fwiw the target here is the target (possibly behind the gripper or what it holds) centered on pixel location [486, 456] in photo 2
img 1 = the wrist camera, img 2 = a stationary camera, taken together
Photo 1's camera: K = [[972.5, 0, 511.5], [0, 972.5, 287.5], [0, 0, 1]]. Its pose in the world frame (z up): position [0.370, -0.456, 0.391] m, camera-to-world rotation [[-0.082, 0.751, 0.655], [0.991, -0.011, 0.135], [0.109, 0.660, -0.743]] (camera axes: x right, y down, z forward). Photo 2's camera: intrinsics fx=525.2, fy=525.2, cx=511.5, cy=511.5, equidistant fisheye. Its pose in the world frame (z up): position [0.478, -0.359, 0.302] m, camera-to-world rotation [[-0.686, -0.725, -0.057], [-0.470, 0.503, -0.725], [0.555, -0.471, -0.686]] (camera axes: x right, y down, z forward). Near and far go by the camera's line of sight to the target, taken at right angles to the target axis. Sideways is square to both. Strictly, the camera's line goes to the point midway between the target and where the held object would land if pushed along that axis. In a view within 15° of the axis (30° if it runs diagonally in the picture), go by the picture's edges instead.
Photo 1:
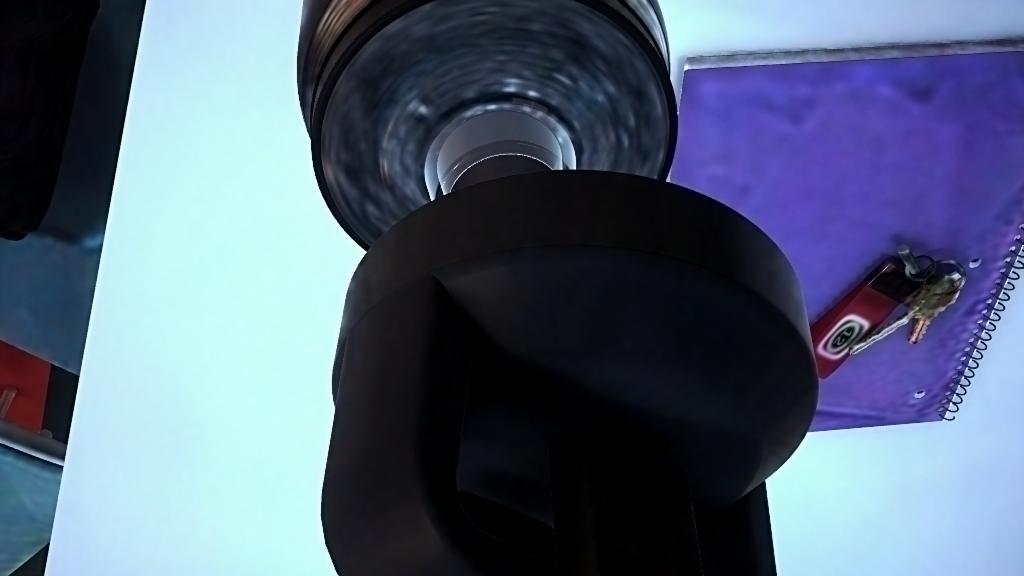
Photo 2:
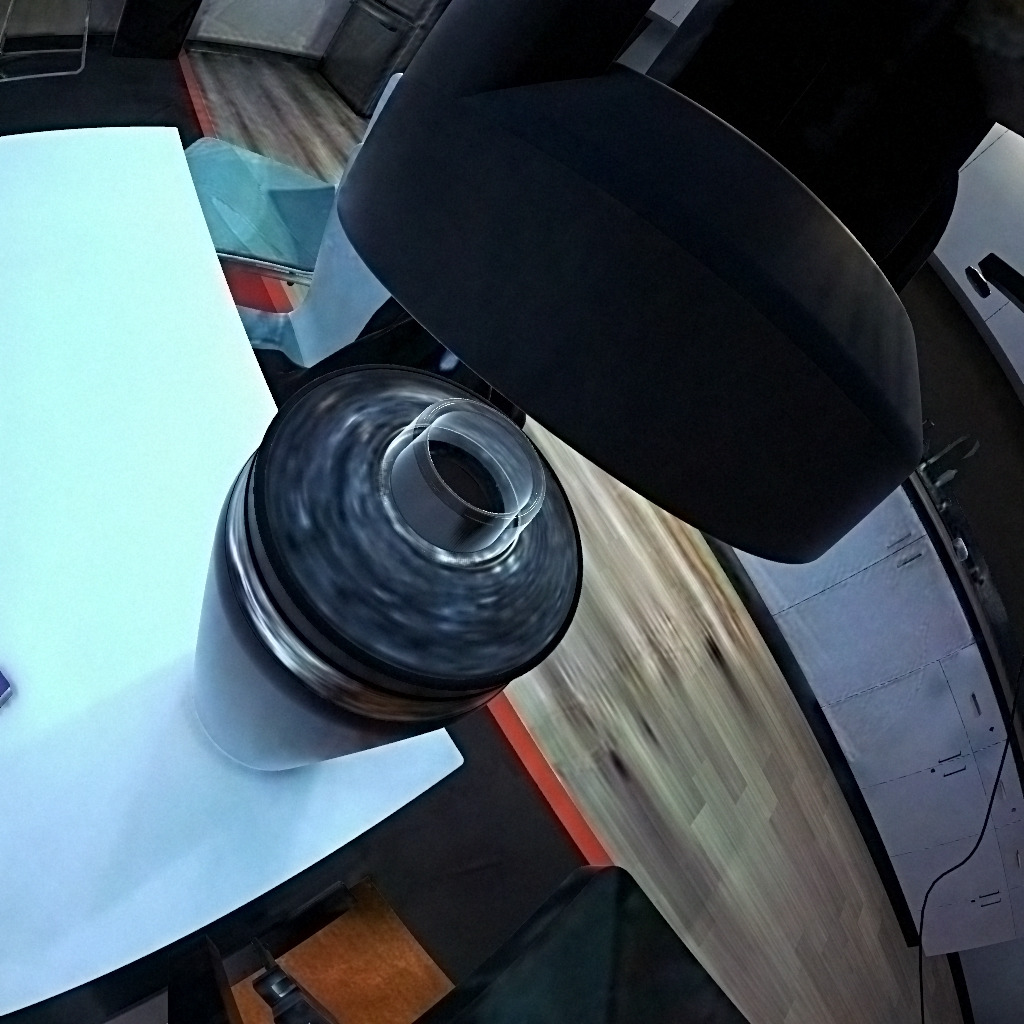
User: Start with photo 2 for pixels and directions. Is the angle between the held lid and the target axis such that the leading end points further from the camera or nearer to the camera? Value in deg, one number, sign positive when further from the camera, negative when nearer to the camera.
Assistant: -8
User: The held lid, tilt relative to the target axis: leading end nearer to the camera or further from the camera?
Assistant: Nearer
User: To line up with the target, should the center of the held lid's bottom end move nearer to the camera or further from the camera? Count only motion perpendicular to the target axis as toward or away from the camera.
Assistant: Further
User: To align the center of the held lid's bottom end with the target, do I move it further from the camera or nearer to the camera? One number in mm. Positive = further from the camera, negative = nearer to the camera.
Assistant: 7
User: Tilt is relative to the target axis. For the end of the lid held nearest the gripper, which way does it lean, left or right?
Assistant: left
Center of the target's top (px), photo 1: (506, 204)
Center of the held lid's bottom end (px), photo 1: (571, 338)
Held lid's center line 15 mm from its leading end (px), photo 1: (571, 413)
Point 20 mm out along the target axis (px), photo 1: (518, 271)
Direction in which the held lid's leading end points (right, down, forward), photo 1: [0.04, -0.75, 0.66]
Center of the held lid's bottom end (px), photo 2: (616, 325)
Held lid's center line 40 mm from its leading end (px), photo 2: (803, 92)
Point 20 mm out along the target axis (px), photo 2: (552, 388)
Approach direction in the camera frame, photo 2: [-0.55, 0.47, 0.69]
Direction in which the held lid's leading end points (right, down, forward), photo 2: [-0.52, 0.63, 0.58]
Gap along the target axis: 38 mm
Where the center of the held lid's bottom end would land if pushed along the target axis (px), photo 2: (468, 476)
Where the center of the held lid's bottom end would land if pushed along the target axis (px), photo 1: (541, 202)
